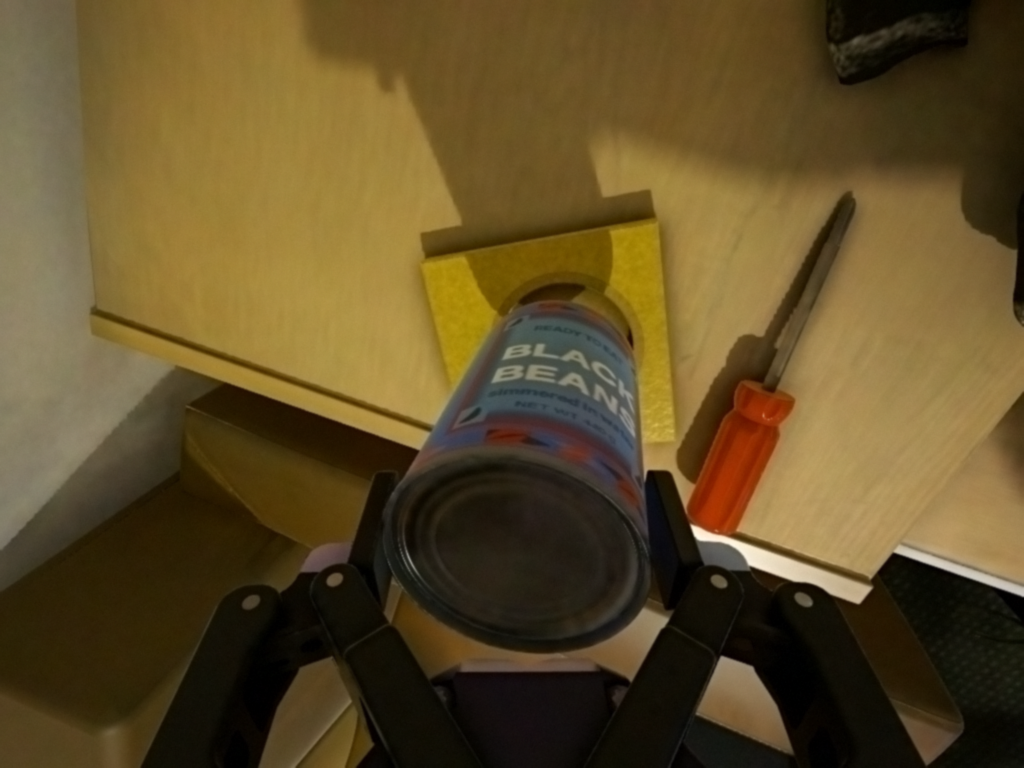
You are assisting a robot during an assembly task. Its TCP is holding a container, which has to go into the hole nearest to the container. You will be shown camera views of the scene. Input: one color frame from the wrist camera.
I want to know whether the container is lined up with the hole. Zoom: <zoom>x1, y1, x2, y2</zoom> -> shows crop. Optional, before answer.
<zoom>300, 110, 840, 650</zoom>
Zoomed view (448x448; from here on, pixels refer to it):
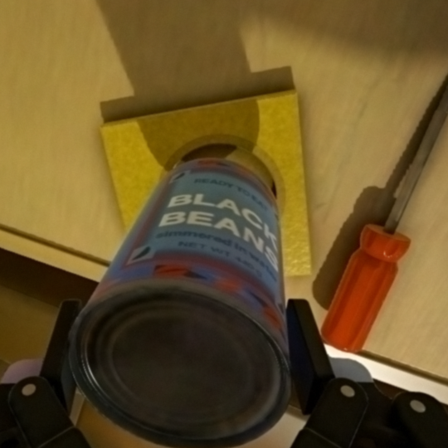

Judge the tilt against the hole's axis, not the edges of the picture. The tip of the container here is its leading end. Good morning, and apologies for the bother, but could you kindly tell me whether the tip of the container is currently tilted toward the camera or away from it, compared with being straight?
Toward

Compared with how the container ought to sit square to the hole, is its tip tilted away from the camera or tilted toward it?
Toward it

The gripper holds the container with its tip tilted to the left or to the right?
The tip is tilted to the left.

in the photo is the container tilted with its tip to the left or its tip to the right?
left

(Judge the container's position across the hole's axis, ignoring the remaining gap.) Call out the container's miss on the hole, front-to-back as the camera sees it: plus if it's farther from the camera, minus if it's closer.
-4.3 mm

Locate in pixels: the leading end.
[212, 220]

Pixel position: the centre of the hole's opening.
[219, 198]

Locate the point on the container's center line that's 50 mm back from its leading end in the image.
[200, 270]

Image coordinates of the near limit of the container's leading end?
[231, 160]

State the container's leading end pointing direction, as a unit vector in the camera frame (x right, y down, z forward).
[0.19, -0.47, 0.86]

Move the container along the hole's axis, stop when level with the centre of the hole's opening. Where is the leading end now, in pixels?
[221, 192]

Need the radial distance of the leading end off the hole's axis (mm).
4.3 mm
